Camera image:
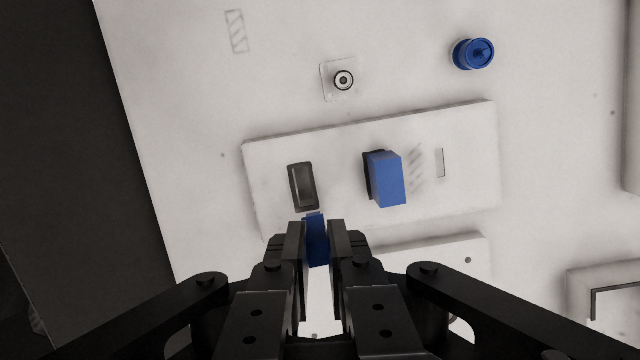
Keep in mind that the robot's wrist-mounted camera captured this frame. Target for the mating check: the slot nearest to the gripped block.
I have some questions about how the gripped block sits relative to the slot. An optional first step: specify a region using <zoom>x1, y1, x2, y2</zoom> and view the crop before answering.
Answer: <zoom>220, 160, 380, 320</zoom>
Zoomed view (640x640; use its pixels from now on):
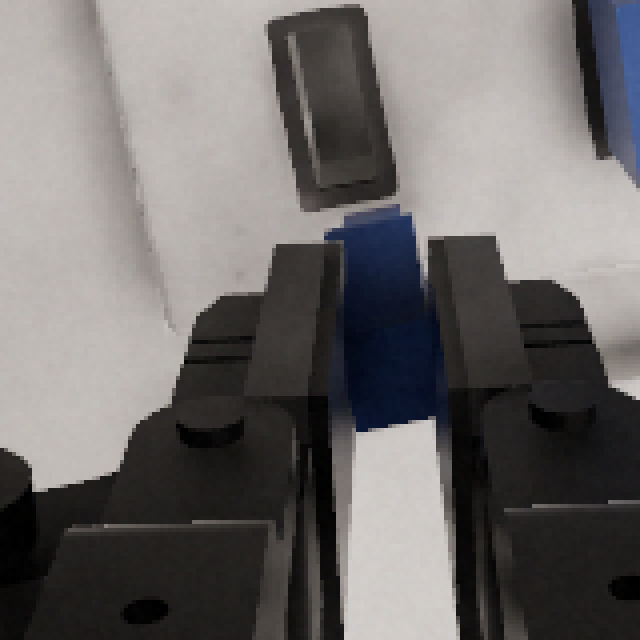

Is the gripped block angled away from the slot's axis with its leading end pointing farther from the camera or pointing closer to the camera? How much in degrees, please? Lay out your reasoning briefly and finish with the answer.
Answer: If it were straight, the gripped block would be seen about 23° from end-on
It's seen about 18° from end-on
Its rear end leans 23 - 18 = 5° closer to the camera, so its leading end points farther from the camera
Answer: 5 degrees farther

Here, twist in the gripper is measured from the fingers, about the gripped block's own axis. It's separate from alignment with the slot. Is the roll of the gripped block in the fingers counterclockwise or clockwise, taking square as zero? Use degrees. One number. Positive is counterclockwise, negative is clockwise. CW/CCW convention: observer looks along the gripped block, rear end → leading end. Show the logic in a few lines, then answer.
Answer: Across its leading end, its midline runs from (360, 294) to (416, 283)
Square in the fingers, that would run from (359, 290) to (417, 287)
So it's rolled about 9° counterclockwise
Answer: 9

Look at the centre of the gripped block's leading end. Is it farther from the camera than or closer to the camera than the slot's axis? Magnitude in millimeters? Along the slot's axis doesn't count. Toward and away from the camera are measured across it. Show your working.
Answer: Leading end at (388, 289), slot at (332, 109)
Gap along the axis ≈ 17.1 mm
Pushed straight in, it lands at (387, 233)
Its miss has a component of 123.2 px farther from the camera
Scale that way ≈ 8.03 px/mm
Offset = 123.2 / 8.03 = 15.3 mm
Answer: 15.3 mm farther
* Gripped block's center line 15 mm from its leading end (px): (390, 334)
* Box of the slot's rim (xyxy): [285, 23, 378, 191]
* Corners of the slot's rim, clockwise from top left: (285, 34), (349, 23), (378, 181), (315, 191)
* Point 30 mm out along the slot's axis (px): (324, 193)
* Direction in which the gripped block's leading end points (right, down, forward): [-0.02, -0.18, 0.98]
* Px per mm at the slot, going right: 8.5
